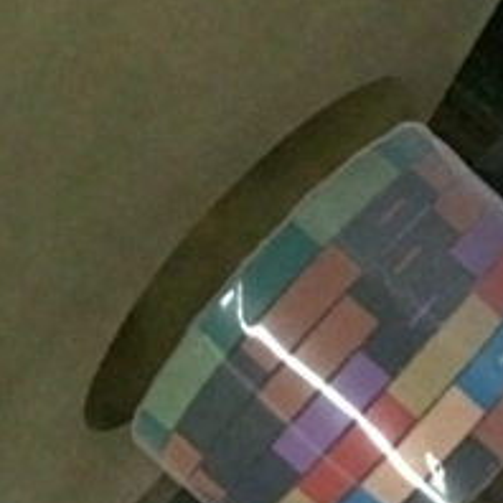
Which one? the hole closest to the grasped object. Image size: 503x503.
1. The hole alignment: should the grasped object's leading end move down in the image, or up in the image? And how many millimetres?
Up, 0.1 mm
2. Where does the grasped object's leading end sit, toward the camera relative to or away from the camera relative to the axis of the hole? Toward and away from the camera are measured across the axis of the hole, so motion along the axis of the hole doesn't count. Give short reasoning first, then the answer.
Leading end at (272, 278), hole at (253, 260)
Gap along the axis ≈ 1.6 mm
Pushed straight in, it lands at (260, 268)
Its miss has a component of 10.5 px away from the camera
Scale that way ≈ 2.16 px/mm
Offset = 10.5 / 2.16 = 4.9 mm
Answer: Away
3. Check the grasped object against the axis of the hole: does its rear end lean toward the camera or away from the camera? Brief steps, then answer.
If it were straight, the grasped object would be seen about 80° from end-on
It's seen about 82° from end-on
Its rear end leans 82 - 80 = 2° away from the camera, so its leading end points toward the camera
Answer: Away
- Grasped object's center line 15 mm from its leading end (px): (387, 382)
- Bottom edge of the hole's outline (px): (103, 432)
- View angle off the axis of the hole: 78°
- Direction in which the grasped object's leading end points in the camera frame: [-0.74, -0.67, -0.03]
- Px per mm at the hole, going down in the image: 10.9
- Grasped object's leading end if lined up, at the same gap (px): (265, 271)
